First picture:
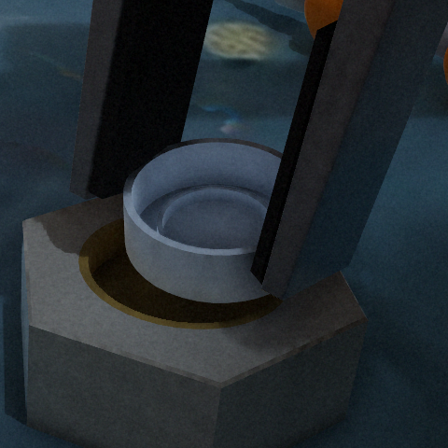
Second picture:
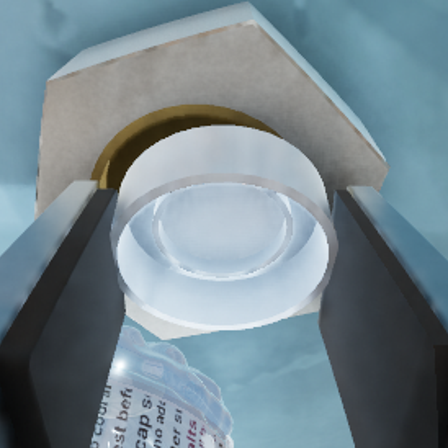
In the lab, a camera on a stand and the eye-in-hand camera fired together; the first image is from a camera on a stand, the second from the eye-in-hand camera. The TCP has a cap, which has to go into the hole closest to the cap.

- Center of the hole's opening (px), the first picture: x=184, y=265
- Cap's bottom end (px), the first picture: x=216, y=243
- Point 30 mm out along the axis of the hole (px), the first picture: x=201, y=121
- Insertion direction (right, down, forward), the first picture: [-0.04, 0.86, 0.51]
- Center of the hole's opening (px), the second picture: x=198, y=211
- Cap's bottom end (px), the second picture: x=222, y=210
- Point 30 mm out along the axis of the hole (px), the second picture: x=186, y=334
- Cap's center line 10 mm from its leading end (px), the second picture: x=222, y=255
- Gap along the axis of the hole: 5 mm
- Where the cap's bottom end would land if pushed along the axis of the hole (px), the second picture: x=222, y=194
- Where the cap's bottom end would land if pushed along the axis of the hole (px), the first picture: x=213, y=266
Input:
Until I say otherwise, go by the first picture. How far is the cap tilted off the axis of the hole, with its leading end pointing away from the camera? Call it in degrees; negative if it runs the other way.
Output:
10
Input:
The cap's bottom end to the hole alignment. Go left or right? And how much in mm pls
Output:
Left, 5 mm
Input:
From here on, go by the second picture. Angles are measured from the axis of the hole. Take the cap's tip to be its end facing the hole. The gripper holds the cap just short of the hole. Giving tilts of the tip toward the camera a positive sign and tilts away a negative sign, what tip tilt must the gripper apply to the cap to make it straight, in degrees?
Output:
-10°
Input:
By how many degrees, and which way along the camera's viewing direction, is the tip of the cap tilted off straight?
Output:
10° toward the camera
